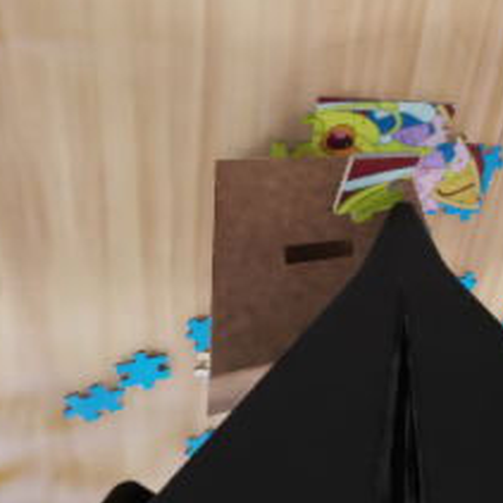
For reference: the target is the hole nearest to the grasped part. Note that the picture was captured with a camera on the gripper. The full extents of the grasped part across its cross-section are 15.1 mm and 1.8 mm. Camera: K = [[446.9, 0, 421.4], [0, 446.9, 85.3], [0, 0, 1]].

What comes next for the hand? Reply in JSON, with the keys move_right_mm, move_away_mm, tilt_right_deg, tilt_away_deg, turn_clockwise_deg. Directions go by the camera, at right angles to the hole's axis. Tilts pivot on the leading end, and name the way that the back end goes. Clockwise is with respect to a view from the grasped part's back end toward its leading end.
{"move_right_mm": -7.0, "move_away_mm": 0.6, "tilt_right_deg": 0, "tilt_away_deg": -1, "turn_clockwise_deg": 0}
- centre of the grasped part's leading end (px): (360,219)
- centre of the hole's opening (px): (319,251)
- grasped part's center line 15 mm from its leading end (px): (375,183)
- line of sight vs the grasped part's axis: 34°
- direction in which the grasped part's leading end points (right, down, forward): [-0.31, 0.73, 0.61]
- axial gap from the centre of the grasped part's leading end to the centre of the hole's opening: 22 mm
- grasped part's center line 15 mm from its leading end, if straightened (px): (375,183)
